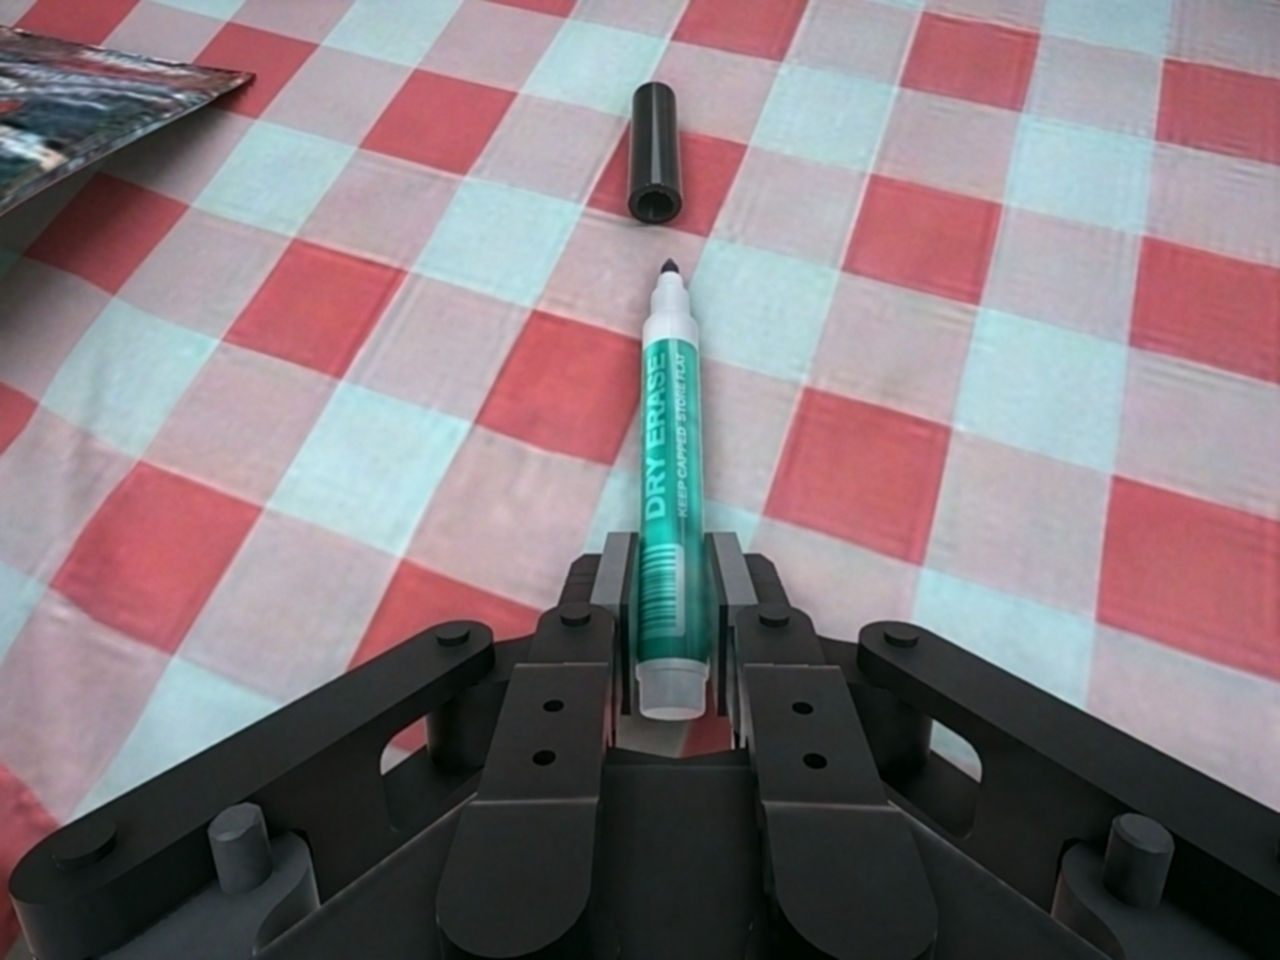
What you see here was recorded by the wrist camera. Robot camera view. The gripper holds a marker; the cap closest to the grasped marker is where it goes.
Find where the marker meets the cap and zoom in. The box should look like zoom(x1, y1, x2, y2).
zoom(580, 160, 780, 360)
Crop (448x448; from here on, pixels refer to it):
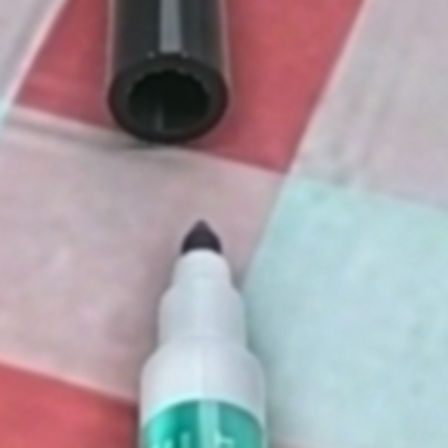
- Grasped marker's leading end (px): (201, 223)
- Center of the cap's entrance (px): (168, 102)
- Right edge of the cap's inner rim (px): (209, 101)
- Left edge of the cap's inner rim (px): (126, 103)
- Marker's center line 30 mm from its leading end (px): (202, 400)
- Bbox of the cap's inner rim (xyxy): [126, 70, 208, 132]
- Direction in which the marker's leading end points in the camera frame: [0.02, -0.86, 0.50]

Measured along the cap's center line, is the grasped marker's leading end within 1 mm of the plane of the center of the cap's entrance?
No
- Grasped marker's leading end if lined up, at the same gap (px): (168, 212)
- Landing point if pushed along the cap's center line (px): (199, 113)

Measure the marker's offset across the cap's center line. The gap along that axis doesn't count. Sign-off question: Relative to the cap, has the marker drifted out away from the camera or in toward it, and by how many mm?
Out away from the camera, 2.2 mm

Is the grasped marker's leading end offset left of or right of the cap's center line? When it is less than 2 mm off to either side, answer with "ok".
Right

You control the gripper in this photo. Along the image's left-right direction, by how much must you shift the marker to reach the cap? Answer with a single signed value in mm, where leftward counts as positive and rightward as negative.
+4.1 mm

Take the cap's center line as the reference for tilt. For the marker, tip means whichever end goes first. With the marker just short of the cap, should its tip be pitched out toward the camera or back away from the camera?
Out toward the camera

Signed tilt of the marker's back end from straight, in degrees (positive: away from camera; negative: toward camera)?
-7.3°
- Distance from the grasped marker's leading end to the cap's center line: 4.7 mm
